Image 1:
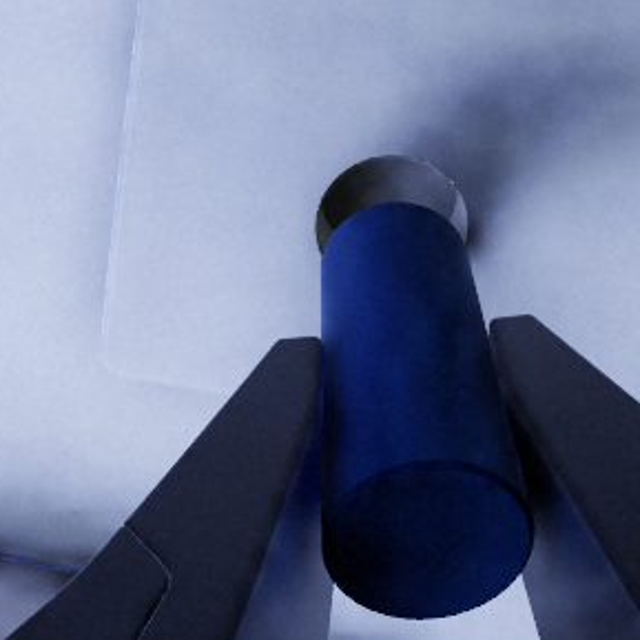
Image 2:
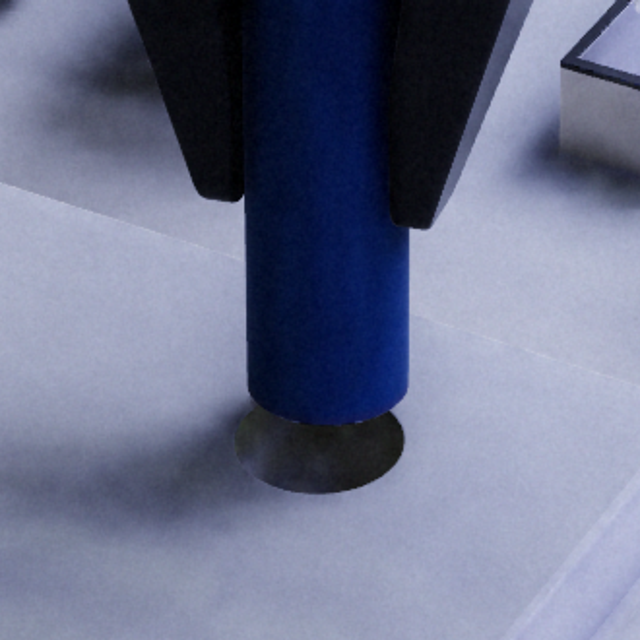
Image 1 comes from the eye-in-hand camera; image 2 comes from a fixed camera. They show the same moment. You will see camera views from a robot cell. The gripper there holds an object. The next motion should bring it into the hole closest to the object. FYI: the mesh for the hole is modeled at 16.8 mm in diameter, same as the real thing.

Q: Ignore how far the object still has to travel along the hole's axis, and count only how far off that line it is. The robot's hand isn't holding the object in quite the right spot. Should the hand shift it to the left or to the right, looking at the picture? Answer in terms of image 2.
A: It should shift it to the left.

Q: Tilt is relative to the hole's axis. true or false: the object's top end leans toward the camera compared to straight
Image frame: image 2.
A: false

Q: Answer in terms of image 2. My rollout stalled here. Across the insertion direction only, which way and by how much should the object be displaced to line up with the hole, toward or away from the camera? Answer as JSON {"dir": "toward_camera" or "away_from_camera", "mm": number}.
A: {"dir": "toward_camera", "mm": 3}
